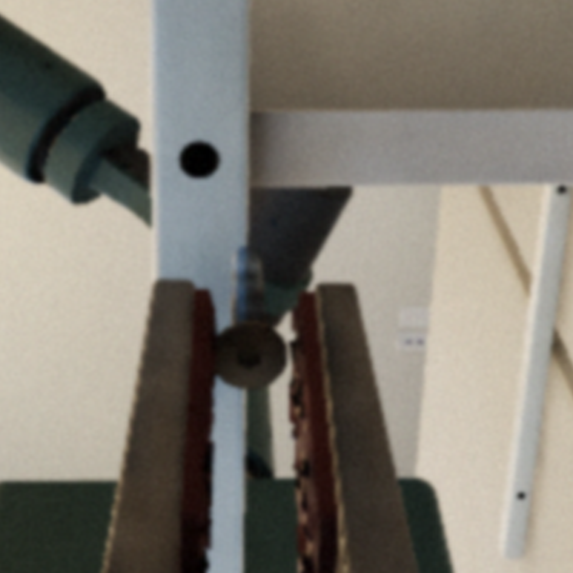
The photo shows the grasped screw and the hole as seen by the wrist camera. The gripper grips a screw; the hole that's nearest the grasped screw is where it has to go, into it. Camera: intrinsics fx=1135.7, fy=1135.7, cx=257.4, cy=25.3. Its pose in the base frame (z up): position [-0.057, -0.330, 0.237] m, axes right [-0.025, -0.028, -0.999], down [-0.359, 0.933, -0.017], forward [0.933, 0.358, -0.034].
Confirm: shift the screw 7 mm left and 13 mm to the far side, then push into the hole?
Not yet. That move goes the wrong way. Move the screw 7 mm left and 13 mm to the near side. Then push it straight in.
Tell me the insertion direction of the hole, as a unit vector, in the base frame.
[1.00, 0.07, 0.00]
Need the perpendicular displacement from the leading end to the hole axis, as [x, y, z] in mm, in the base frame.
[0.8, -12.5, 7.7]
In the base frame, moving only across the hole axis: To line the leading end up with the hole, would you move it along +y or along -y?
-y
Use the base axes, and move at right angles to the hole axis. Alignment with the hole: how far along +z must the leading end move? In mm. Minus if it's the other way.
8
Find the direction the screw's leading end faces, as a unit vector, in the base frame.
[1.00, 0.04, -0.01]
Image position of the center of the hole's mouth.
(199, 159)
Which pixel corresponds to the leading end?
(247, 257)
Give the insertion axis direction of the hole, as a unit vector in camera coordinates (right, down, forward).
[-0.03, -0.30, 0.95]
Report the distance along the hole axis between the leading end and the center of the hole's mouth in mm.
8 mm
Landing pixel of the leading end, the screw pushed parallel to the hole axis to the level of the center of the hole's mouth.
(246, 232)
